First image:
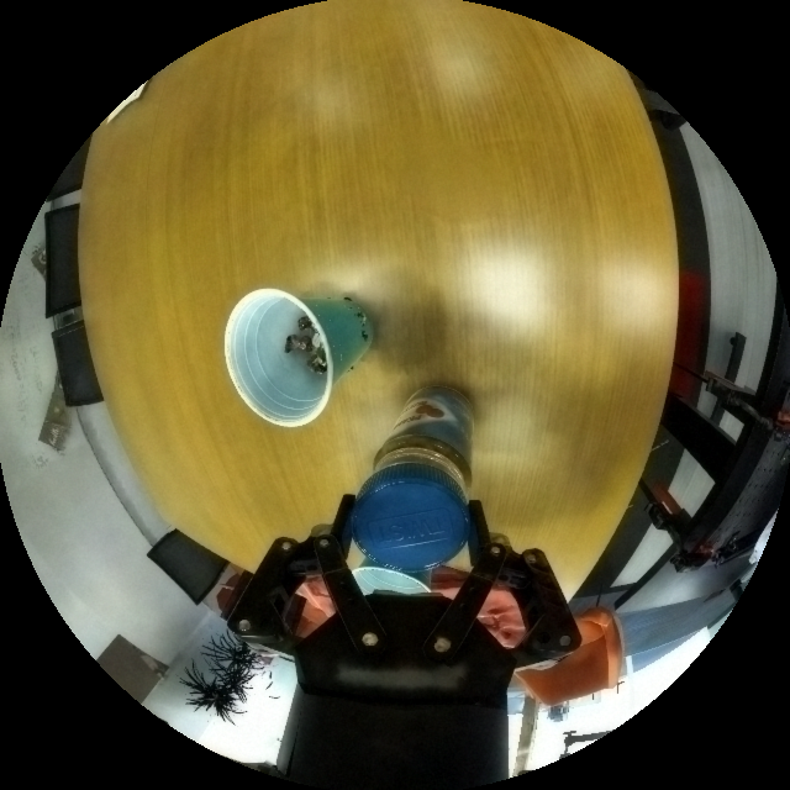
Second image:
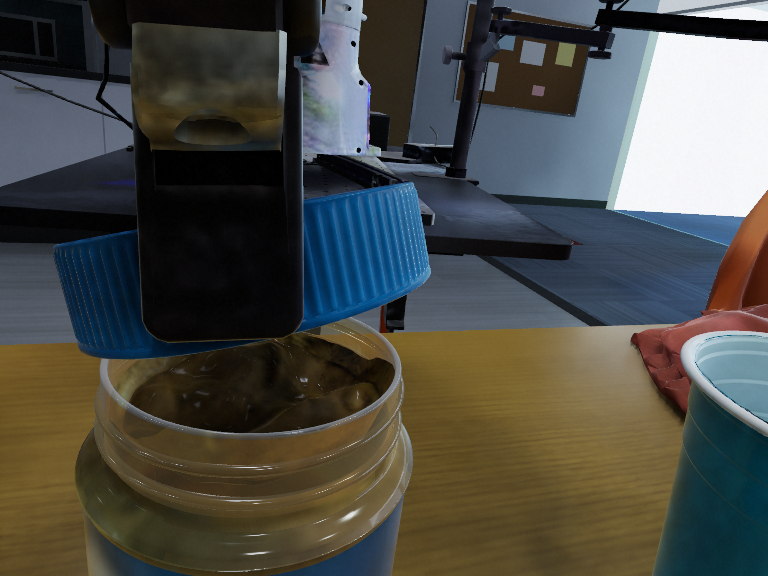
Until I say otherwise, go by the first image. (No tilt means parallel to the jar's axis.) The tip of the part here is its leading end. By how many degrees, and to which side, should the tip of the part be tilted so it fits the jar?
8° to the right

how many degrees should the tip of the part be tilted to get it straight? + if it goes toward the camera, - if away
+16°

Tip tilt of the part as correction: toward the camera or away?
As correction, the tip should be tilted 16° toward the camera.

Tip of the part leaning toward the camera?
No
